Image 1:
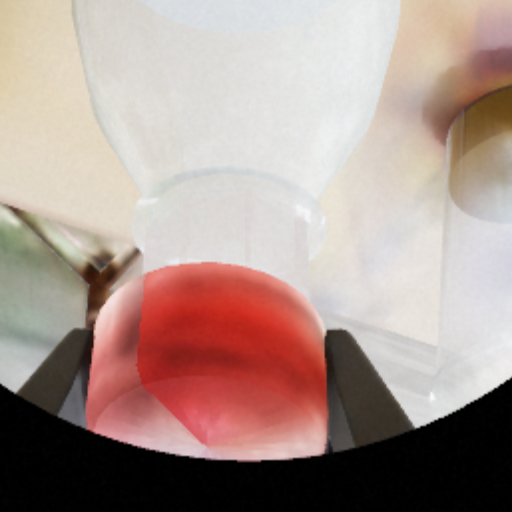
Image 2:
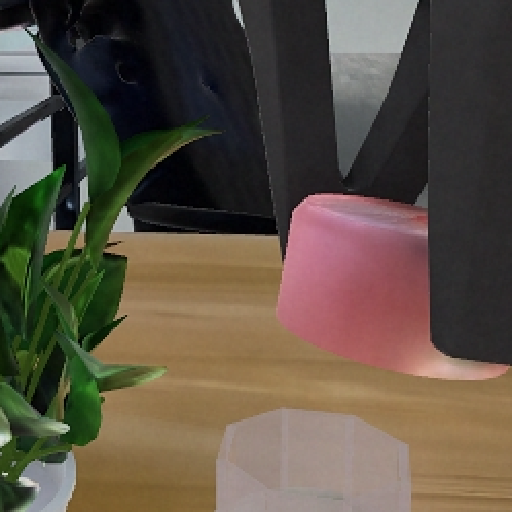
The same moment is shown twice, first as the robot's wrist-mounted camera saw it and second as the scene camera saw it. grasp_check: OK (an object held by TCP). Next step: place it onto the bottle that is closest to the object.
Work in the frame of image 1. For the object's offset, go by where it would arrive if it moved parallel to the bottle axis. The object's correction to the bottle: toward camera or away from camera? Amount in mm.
Away from camera, 13 mm.

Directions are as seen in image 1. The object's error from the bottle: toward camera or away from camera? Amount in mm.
Toward camera, 13 mm.

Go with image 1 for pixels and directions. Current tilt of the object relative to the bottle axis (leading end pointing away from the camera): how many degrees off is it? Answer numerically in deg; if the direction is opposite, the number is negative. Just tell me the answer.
10

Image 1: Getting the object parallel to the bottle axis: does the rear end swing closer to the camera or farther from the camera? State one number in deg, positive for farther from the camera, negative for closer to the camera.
10

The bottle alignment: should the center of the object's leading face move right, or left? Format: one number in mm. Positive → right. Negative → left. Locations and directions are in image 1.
2
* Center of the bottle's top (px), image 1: [225, 309]
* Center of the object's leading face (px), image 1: [210, 344]
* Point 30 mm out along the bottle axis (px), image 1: [221, 488]
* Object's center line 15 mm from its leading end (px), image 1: [208, 433]
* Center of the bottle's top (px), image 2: [312, 452]
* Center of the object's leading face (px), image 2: [388, 335]
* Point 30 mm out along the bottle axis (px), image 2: [317, 242]
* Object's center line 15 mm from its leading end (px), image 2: [408, 233]
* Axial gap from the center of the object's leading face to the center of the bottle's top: 14 mm
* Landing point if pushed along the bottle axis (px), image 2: [384, 427]
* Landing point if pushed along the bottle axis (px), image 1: [212, 259]
